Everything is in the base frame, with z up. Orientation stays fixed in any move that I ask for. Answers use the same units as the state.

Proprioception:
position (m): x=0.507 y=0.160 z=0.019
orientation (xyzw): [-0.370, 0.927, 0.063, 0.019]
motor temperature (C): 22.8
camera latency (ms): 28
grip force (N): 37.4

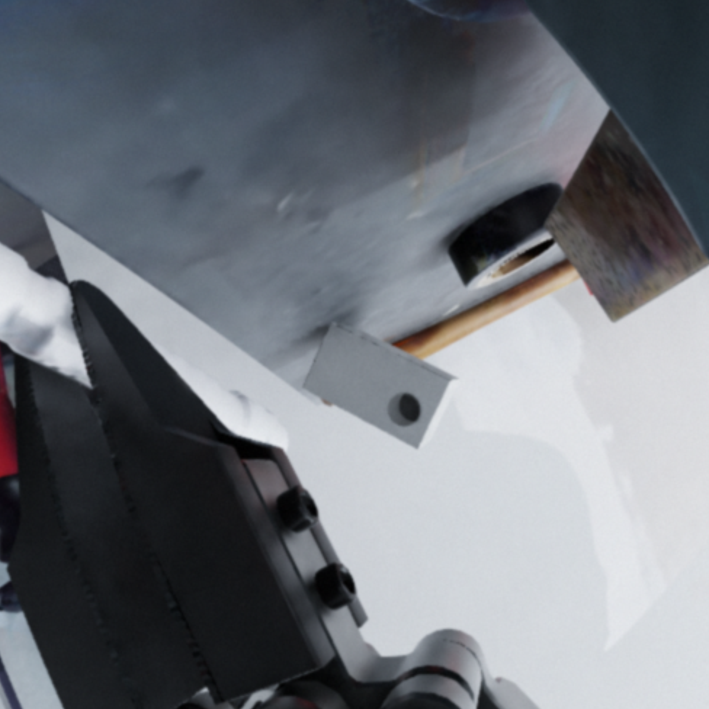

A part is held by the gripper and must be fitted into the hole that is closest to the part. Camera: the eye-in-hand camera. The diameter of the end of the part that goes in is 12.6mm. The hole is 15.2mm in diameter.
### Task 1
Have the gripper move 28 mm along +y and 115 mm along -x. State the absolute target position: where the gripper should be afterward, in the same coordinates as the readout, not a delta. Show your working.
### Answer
Now at x=0.507 y=0.160 z=0.019
Move by x=-0.115 y=0.028 z=0.000
x: 0.507 - 0.115 = 0.392
y: 0.160 + 0.028 = 0.188
z: 0.019 + 0.000 = 0.019
Final answer: x=0.392 y=0.188 z=0.019
